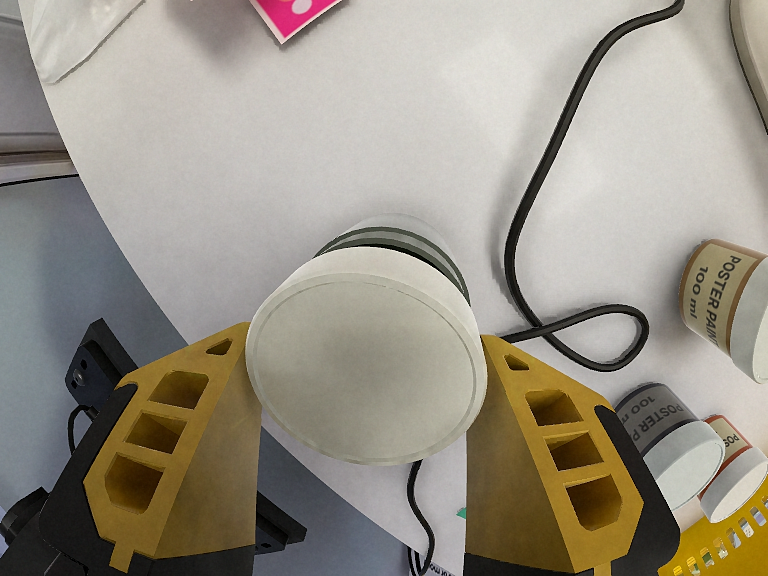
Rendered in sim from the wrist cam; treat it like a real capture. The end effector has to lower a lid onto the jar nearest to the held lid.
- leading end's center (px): (370, 352)
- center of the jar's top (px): (376, 332)
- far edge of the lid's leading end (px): (348, 423)
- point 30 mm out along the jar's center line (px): (356, 401)
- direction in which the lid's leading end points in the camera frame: [0.13, -0.38, 0.92]
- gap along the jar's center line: 3.9 mm
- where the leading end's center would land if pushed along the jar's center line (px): (372, 345)

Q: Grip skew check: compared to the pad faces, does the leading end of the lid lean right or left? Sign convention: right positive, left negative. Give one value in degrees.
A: 9.2

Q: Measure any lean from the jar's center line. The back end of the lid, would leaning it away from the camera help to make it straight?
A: No

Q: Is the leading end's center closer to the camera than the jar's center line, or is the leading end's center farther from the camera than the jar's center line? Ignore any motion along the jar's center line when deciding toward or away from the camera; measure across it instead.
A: farther

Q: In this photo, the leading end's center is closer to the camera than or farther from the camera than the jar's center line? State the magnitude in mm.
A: 4.0 mm farther

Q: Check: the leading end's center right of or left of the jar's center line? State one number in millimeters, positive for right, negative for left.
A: -0.1
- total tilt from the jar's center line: 5.2 degrees
